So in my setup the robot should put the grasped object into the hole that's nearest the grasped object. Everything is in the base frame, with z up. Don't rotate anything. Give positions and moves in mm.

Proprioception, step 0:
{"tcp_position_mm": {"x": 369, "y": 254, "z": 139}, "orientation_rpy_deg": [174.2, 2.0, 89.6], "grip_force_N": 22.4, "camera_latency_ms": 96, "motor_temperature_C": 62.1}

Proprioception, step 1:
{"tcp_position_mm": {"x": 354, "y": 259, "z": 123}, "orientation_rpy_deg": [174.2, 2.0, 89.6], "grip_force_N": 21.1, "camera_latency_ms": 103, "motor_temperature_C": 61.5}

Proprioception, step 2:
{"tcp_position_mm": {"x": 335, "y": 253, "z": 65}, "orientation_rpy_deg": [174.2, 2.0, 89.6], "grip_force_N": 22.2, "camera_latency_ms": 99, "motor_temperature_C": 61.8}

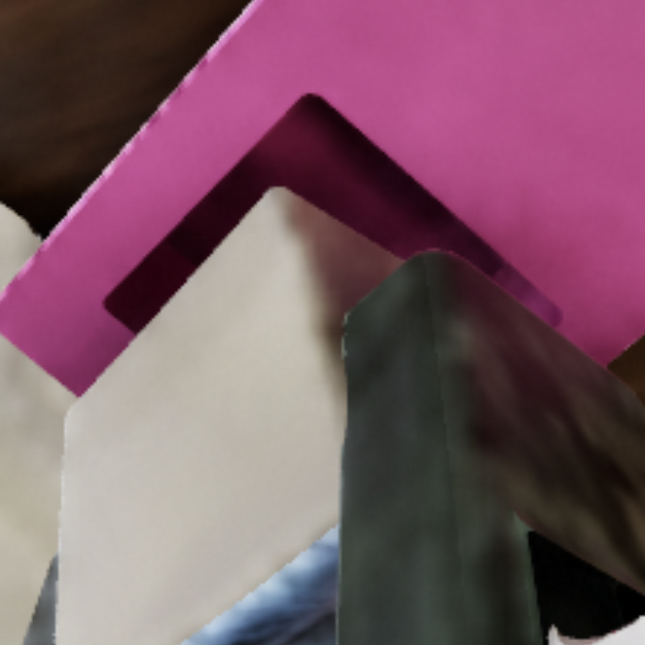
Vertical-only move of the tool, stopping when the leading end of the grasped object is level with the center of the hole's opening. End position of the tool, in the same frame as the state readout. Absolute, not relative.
{"x": 335, "y": 253, "z": 58}

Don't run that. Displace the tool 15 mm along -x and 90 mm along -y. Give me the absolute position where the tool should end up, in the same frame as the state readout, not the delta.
{"x": 320, "y": 163, "z": 65}
